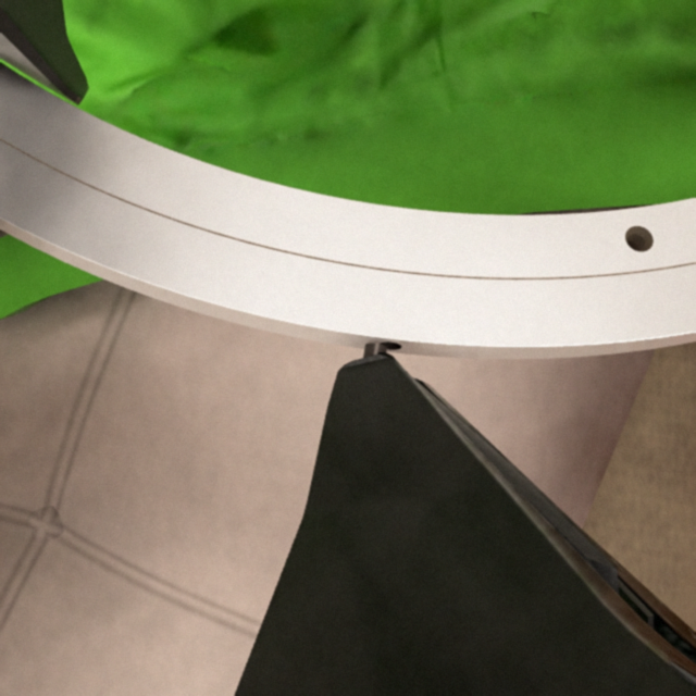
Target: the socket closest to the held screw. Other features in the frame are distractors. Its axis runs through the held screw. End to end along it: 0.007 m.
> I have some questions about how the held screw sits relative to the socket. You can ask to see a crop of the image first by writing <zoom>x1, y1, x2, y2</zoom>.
<zoom>310, 280, 420, 390</zoom>
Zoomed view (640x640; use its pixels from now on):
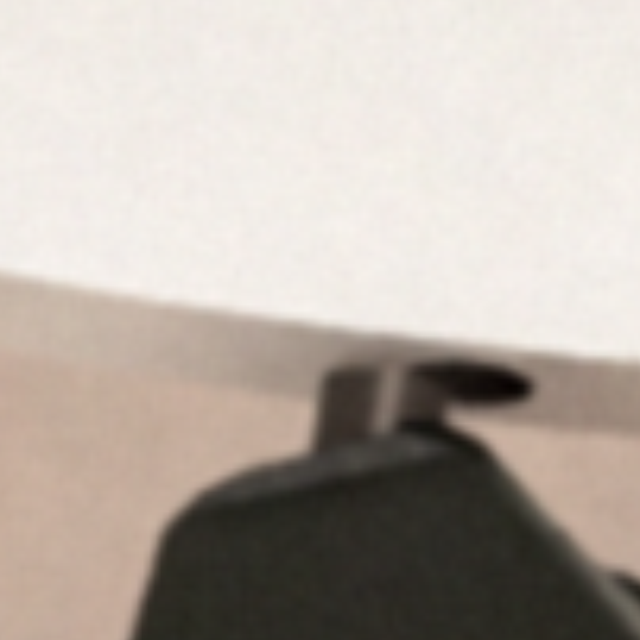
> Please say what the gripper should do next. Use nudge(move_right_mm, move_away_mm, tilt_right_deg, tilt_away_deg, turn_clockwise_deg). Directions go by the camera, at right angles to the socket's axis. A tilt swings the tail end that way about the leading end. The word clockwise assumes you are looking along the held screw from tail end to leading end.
nudge(2.7, 2.2, 2, 0, 0)
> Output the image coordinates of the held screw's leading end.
[384, 389]
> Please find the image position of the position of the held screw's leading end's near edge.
[385, 367]
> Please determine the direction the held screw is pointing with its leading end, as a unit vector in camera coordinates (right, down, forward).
[0.13, -0.94, 0.32]
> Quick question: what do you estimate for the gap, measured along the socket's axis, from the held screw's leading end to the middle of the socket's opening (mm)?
1 mm
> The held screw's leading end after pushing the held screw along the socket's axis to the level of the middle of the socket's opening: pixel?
[387, 353]
